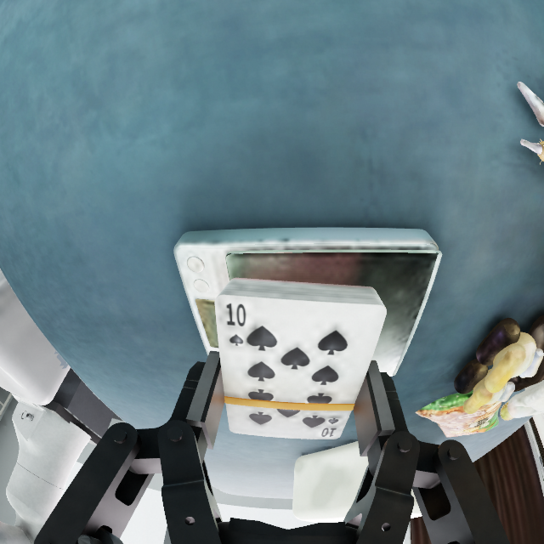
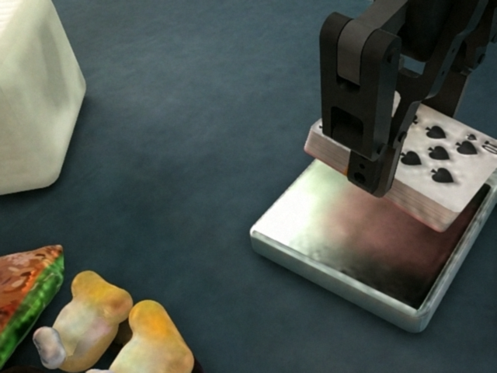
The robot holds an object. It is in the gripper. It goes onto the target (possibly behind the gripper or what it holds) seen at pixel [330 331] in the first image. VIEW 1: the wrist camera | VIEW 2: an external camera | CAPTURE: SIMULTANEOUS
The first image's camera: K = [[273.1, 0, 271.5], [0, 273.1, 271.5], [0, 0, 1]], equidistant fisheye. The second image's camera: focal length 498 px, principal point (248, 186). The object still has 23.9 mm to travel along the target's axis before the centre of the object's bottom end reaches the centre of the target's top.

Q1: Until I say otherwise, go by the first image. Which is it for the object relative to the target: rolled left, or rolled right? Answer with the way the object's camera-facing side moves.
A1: right

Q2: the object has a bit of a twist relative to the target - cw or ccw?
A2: cw

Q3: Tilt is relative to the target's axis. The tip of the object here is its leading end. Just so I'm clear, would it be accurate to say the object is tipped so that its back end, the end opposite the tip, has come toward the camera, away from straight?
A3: Yes

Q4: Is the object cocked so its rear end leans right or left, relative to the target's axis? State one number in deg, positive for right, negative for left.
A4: 1

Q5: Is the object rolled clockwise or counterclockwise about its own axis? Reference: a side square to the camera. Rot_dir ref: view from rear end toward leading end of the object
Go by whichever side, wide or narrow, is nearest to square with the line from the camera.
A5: clockwise

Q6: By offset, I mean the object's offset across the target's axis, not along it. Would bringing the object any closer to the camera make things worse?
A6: Yes

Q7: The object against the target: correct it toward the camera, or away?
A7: away
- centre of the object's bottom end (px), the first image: (294, 363)
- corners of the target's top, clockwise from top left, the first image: (224, 254), (442, 253), (394, 376), (249, 378)
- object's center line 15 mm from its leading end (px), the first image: (294, 388)
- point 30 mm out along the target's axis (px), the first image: (335, 379)
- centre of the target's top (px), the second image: (371, 208)
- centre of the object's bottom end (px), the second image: (396, 159)
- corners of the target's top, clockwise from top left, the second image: (340, 134), (492, 185), (415, 314), (250, 231)
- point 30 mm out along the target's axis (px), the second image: (373, 168)
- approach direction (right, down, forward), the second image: [0.14, 0.72, 0.68]
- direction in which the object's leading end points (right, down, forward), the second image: [0.01, 0.65, 0.76]
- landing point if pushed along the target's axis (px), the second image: (393, 190)
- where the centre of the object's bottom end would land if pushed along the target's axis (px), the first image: (295, 326)
